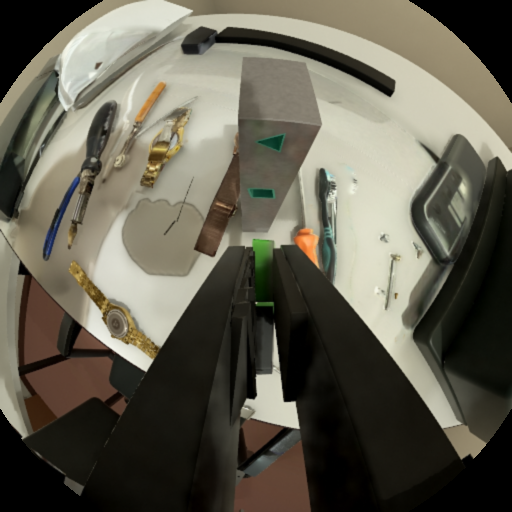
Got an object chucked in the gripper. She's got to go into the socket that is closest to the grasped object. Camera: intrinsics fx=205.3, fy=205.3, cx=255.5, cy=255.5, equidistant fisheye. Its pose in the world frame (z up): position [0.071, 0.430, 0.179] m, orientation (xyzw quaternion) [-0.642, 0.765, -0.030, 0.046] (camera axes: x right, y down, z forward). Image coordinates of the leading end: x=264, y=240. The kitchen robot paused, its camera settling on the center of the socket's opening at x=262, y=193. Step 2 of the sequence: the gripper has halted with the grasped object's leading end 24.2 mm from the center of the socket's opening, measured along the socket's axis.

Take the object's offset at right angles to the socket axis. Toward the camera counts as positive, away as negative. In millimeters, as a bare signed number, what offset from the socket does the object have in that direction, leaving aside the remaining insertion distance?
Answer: 6.9

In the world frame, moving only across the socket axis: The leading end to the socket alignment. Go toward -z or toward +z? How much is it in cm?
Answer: 0.69 cm -z

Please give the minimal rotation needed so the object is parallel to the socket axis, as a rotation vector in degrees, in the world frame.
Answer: [-1, -7, 0]

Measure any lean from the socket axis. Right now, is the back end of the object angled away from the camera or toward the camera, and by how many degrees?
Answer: Toward the camera, 7 degrees

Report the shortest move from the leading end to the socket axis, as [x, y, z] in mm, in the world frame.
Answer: [0.1, 0.8, -6.9]
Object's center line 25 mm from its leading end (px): x=264, y=301
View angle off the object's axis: 73°
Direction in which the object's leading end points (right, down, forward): [0.01, -0.98, 0.22]
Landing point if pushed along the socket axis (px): x=264, y=187
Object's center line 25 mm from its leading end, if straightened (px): x=264, y=300
